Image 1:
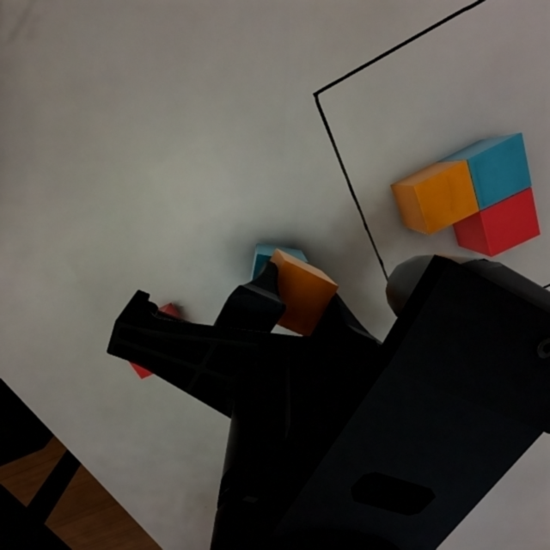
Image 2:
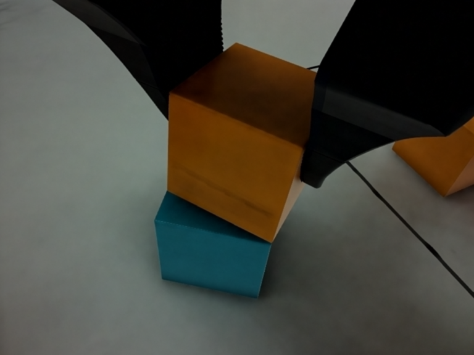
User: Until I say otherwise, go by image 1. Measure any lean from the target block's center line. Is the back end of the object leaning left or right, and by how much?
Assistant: Right, 4°

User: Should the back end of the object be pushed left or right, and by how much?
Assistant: Left, 4°

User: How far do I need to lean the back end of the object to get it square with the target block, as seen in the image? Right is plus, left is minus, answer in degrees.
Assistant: -4°

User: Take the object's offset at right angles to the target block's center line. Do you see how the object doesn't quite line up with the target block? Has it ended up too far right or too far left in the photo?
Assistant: It's ended up too far right.

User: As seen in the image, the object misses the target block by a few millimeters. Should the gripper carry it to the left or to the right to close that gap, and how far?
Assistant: To the left, 6.9 mm

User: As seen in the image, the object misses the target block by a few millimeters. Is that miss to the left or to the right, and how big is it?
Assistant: To the right, 6.9 mm

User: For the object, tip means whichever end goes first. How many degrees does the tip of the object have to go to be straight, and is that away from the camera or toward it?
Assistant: 2°, toward the camera

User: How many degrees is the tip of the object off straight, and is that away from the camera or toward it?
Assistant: 2°, away from the camera

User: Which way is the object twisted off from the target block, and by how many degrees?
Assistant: Clockwise, 17°

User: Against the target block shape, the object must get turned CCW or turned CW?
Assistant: CCW
